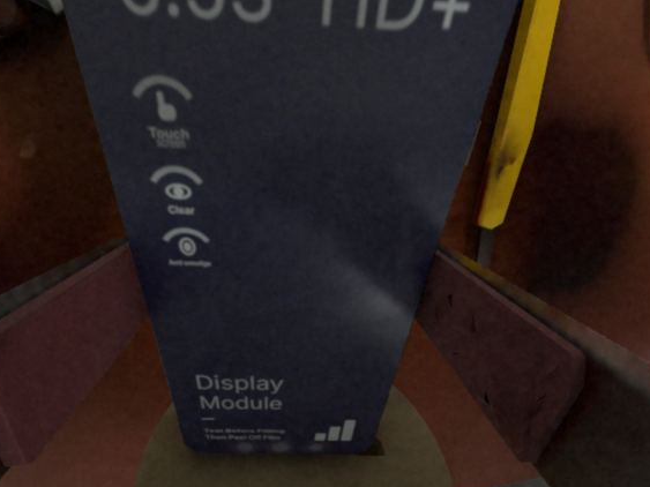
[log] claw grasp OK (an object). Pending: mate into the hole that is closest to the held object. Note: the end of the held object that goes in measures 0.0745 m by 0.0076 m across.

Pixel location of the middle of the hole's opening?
[296, 443]
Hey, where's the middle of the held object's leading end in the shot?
[279, 445]
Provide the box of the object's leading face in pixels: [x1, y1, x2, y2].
[199, 435, 360, 454]
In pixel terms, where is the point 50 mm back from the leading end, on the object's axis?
[282, 363]
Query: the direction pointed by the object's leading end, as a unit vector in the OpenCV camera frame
[-0.05, 0.86, 0.50]
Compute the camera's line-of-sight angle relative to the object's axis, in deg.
27°
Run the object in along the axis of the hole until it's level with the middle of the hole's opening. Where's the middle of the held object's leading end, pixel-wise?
[279, 450]
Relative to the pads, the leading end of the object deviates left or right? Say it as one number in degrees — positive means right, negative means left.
0
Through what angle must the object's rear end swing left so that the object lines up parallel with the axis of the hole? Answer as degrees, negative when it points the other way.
0
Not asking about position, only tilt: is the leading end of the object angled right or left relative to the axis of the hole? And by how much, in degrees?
0°
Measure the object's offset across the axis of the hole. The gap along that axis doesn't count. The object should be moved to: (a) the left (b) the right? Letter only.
b
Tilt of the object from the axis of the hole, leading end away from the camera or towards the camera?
Away
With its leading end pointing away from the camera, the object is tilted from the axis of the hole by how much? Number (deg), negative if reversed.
7
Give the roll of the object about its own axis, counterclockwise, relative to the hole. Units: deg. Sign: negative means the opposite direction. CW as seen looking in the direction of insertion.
1
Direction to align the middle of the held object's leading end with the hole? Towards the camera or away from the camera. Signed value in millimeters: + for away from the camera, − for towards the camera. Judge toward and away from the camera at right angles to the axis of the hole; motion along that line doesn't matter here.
3.6
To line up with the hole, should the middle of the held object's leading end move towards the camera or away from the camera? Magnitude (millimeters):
Away, 3.6 mm
